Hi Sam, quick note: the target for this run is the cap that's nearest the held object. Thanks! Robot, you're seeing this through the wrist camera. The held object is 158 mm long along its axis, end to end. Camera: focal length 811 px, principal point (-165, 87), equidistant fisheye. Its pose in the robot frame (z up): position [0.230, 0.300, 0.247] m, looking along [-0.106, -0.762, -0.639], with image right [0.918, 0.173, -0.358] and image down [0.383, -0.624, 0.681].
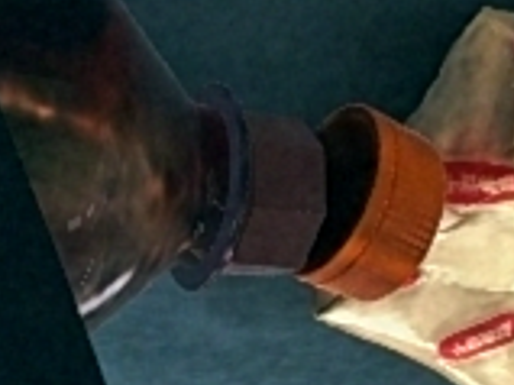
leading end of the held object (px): (288, 198)
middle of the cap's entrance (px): (325, 188)
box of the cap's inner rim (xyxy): [281, 114, 373, 265]
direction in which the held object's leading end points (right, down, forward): [0.99, 0.13, -0.09]
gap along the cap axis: 8 mm
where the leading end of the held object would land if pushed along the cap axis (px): (328, 216)
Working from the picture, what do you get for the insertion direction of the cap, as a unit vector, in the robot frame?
[1.00, 0.00, 0.00]
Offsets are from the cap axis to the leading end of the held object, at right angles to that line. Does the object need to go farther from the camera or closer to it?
Farther from the camera, by 5 mm.
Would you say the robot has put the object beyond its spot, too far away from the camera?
No
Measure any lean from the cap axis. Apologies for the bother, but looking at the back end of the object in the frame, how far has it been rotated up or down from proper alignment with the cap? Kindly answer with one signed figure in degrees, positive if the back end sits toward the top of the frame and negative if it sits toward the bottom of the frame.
-15°
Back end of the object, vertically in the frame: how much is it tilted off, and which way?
15°, down
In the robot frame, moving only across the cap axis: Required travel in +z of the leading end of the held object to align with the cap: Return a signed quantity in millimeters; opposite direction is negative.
-6
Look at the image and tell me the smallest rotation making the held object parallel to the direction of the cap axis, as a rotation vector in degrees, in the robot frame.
[0, -12, -9]
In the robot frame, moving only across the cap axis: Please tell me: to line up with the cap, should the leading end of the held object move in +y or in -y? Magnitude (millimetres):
-y, 1 mm
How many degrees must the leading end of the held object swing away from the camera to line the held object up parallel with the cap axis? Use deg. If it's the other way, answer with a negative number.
-2
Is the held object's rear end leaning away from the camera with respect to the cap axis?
no
